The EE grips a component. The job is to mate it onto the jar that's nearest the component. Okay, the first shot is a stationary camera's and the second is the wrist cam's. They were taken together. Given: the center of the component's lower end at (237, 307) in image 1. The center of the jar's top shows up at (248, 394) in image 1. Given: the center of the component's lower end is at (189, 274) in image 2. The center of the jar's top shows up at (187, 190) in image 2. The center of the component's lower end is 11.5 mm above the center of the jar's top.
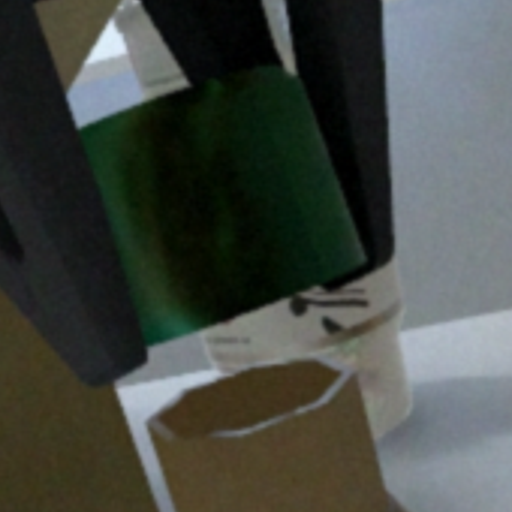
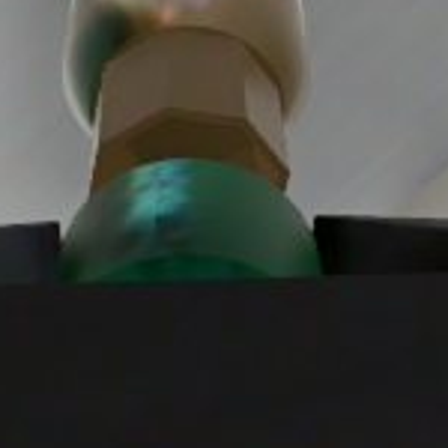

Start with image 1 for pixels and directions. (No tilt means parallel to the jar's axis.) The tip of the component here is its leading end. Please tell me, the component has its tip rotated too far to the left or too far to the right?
Too far to the right.
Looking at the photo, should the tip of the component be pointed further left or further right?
It should be pointed further left.
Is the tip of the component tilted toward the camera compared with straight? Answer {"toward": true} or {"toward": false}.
{"toward": true}
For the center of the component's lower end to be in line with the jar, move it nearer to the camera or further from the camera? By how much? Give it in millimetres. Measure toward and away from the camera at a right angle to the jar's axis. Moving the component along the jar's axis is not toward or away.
3.2 mm further
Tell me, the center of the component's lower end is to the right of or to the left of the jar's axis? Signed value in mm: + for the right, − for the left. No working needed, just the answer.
1.7
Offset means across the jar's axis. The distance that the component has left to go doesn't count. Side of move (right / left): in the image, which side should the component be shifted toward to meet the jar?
Left
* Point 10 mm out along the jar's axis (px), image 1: (225, 317)
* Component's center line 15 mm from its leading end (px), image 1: (189, 180)
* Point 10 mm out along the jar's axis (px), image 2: (188, 243)
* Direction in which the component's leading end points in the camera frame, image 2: [-0.04, -0.29, 0.95]
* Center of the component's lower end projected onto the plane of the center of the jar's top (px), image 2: (188, 213)
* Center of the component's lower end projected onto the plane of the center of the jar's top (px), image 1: (264, 398)
